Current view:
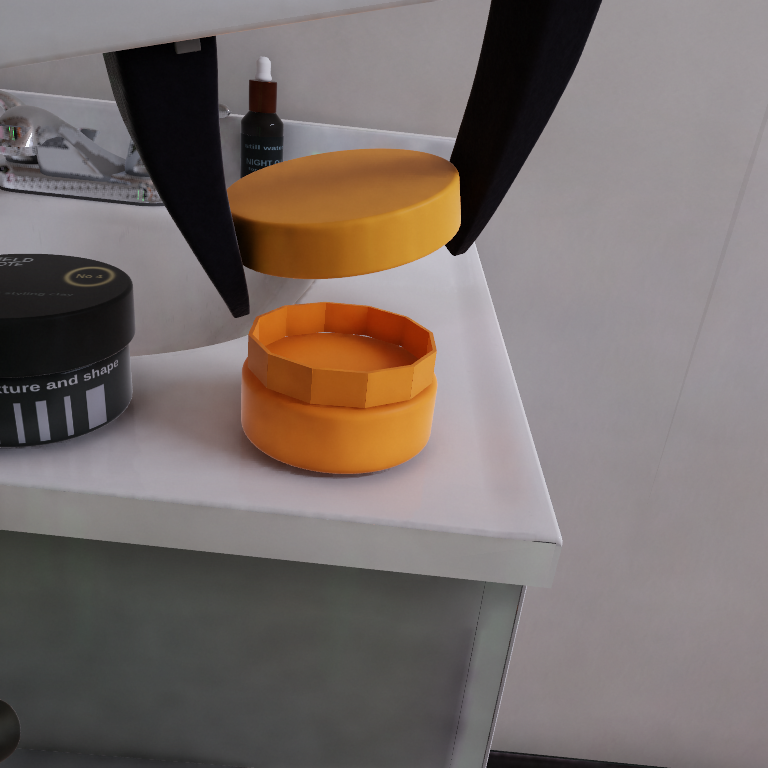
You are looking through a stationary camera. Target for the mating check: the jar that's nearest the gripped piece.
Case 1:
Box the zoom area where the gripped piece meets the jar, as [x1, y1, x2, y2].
[170, 90, 610, 530]
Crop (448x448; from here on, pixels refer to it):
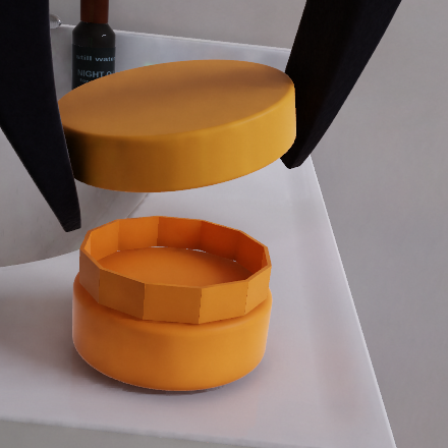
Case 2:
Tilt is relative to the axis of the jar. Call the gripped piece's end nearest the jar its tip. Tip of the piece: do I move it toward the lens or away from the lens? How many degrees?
Toward the lens, 7°
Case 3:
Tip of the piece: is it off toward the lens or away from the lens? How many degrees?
Away from the lens, 7°
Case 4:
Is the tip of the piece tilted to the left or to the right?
The tip is tilted to the right.
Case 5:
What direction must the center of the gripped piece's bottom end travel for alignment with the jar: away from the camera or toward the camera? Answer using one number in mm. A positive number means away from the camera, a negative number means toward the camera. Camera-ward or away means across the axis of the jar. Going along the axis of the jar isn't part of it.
7.8
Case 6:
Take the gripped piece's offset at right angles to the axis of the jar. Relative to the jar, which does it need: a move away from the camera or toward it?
away
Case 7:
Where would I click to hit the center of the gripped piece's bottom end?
(178, 143)
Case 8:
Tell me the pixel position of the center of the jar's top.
(177, 247)
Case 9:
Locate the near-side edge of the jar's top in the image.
(174, 287)
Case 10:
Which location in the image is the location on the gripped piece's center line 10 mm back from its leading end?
(174, 112)
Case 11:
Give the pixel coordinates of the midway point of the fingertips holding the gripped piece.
(178, 176)
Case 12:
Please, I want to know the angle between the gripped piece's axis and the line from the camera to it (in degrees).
70 degrees
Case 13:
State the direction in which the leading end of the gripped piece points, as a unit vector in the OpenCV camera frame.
[0.10, 0.83, 0.54]
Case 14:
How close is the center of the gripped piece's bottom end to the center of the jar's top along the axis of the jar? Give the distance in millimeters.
38.0 mm
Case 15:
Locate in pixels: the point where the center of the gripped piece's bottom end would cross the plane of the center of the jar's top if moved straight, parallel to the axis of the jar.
(170, 255)
